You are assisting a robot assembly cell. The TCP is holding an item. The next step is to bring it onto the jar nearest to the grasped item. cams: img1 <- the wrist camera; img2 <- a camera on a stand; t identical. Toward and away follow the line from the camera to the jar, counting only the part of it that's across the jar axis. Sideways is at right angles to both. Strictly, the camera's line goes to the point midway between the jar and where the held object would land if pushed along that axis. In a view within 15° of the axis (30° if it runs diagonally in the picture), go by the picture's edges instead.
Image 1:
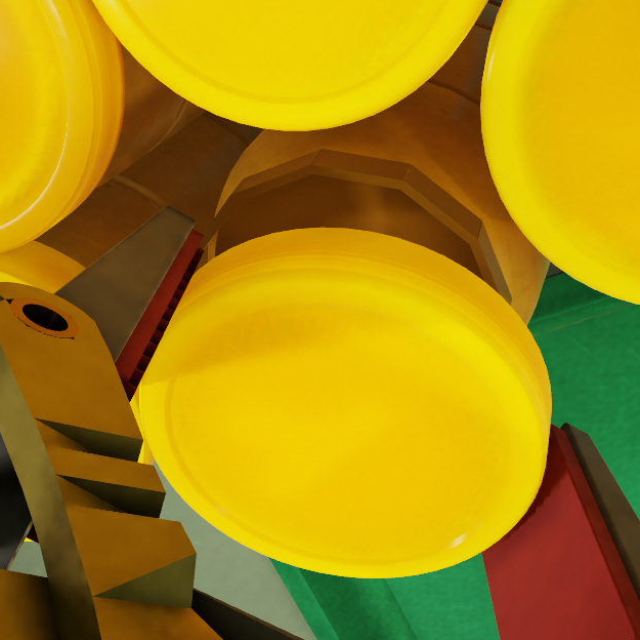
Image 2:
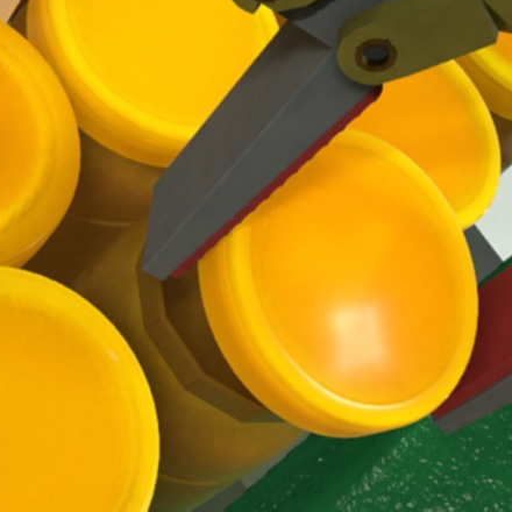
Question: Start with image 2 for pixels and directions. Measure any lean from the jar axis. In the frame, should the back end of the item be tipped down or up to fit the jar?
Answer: up
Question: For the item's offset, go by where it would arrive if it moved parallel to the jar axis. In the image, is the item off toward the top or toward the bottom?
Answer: Bottom
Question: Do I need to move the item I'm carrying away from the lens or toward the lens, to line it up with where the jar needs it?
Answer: I need to move it toward the lens.
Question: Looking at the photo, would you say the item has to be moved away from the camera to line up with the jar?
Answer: No
